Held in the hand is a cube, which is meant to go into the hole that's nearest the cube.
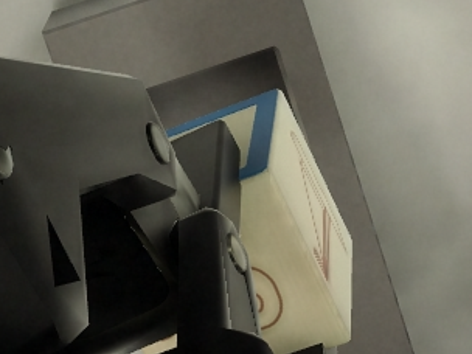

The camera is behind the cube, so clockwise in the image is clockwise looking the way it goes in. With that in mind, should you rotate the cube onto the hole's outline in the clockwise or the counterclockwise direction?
Rotate it in the clockwise direction.
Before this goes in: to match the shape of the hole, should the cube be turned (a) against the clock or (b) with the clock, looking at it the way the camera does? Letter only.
b
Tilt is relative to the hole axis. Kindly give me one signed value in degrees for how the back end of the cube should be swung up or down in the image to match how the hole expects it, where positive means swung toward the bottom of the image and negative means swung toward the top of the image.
-13°
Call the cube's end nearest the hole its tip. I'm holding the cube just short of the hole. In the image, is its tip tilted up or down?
Up
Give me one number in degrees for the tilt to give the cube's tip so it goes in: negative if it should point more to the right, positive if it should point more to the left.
+9°
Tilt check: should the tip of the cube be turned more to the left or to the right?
left
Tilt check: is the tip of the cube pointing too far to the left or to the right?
right
